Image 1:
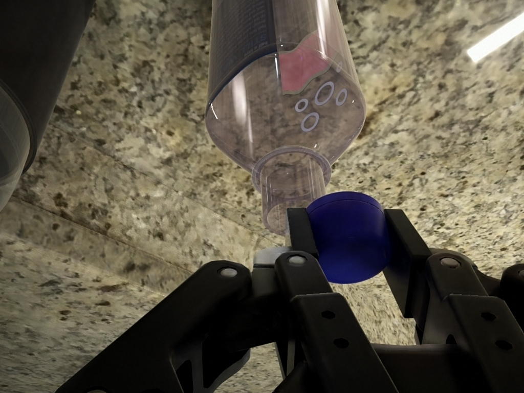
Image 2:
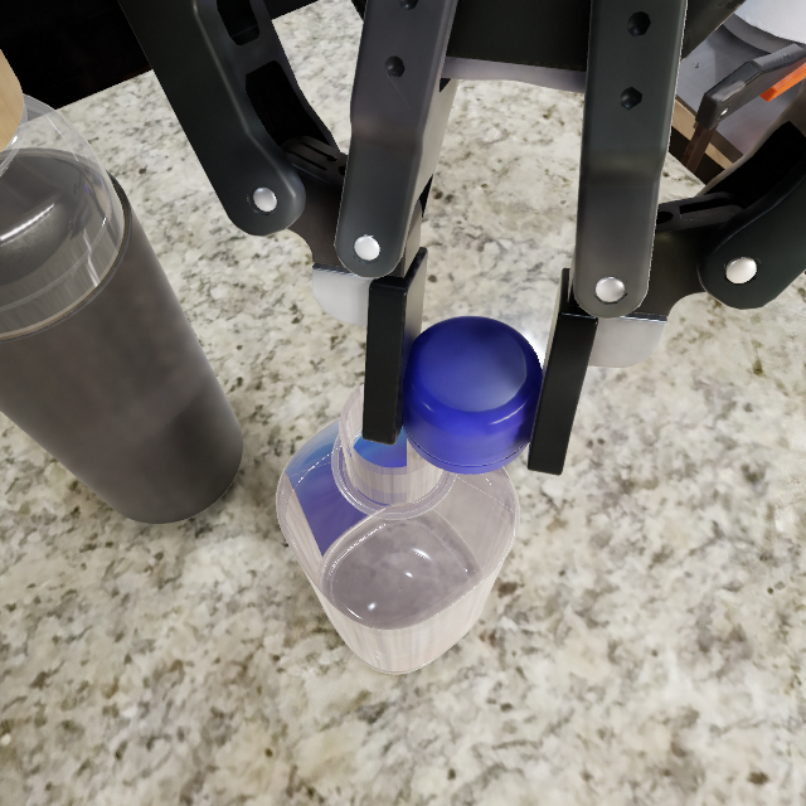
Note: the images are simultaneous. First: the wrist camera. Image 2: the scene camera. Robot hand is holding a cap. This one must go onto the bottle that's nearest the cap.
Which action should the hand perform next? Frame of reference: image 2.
Tilt the cap's back end 4 deg to the near side, pivoting on its leading end. Shift the cap 16.7 mm left and 1.4 mm to the near side. Then slide it straight on.
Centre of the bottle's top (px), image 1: [295, 217]
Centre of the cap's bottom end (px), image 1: [342, 219]
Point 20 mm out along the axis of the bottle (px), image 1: [300, 263]
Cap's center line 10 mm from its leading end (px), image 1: [345, 241]
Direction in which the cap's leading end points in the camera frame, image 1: [0.00, -0.72, 0.69]
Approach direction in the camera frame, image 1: [-0.04, -0.77, 0.64]
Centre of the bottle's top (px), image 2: [393, 423]
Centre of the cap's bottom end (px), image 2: [467, 414]
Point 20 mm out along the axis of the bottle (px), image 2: [391, 382]
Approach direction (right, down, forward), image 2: [0.01, 0.45, 0.89]
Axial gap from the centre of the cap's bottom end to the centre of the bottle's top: 4.2 mm
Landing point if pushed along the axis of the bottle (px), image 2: [466, 422]
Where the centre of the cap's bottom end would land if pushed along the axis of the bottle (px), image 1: [340, 210]
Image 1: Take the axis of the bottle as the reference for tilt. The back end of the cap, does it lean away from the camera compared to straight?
No
